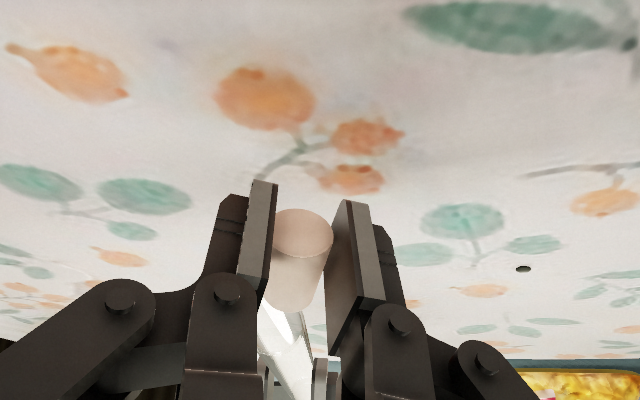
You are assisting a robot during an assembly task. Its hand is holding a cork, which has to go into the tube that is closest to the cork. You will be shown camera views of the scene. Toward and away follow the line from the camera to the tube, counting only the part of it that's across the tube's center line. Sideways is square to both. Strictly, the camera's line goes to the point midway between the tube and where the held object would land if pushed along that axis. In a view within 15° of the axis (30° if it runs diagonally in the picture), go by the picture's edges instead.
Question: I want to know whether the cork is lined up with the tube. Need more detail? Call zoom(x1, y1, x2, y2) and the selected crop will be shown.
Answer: zoom(200, 230, 370, 400)
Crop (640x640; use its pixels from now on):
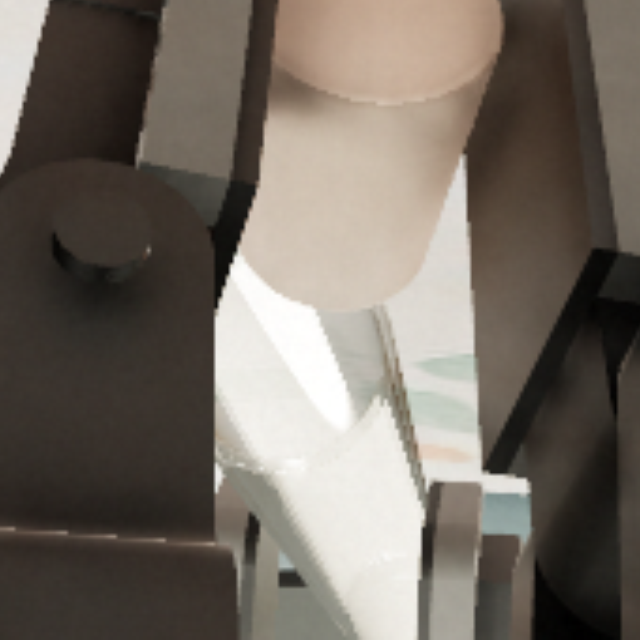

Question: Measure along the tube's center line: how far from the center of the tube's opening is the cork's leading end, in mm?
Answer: Unclear from nearly end-on: probably 2 to 20 mm. A look from the side would settle it.

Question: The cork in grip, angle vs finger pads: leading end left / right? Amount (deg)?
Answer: right, 7°

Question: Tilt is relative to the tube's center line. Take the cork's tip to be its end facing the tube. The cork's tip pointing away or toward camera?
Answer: toward

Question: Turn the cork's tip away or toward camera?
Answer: away
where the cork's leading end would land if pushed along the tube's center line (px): x=340, y=266
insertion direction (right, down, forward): [0.03, 0.46, 0.89]

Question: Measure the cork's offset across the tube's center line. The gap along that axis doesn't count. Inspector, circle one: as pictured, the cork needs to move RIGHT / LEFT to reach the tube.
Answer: Left
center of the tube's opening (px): x=280, y=353
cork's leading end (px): x=331, y=234
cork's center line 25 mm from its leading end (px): x=371, y=23

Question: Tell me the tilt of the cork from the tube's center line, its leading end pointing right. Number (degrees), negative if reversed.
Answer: -18

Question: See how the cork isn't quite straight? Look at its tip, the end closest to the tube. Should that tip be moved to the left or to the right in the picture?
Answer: Right

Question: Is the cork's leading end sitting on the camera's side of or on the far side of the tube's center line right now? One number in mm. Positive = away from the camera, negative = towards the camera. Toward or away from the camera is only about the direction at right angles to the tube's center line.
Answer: 5.2

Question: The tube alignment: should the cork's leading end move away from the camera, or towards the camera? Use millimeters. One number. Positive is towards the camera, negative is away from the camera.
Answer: 5.2
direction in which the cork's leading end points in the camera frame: [-0.16, 0.74, 0.65]
